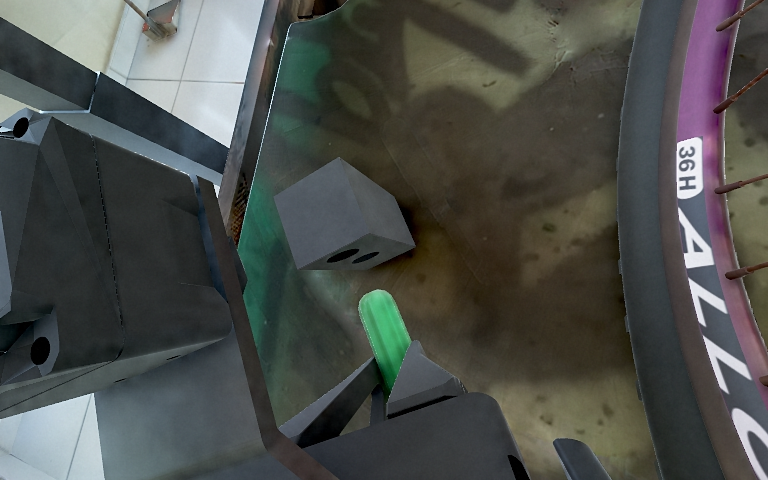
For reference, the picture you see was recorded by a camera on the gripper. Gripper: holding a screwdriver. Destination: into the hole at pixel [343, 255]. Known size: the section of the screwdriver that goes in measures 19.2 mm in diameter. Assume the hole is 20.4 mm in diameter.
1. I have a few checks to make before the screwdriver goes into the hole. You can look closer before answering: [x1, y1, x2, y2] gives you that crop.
[250, 190, 450, 390]
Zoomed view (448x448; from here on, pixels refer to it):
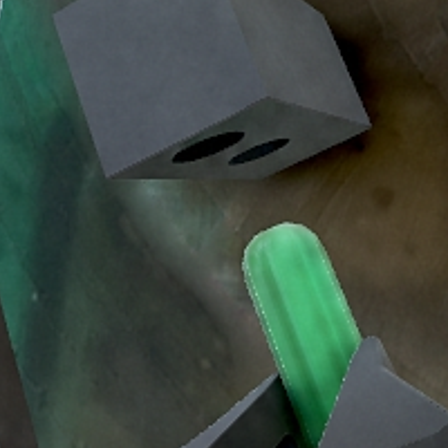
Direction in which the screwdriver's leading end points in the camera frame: [-0.38, -0.89, 0.25]
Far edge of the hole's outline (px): (212, 155)
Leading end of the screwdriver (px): (270, 228)
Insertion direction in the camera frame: [-0.37, -0.90, 0.22]
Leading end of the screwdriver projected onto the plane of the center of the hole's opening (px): (230, 122)
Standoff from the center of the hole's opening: 27 mm
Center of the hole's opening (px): (208, 147)
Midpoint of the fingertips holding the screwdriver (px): (336, 377)
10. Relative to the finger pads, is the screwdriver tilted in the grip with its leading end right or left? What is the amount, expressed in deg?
Left, 1.4°
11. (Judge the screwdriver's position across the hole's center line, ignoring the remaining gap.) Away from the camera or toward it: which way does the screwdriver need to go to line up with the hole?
away
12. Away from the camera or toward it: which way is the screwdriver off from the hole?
toward
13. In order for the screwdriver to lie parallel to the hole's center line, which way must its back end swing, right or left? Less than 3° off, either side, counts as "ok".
ok
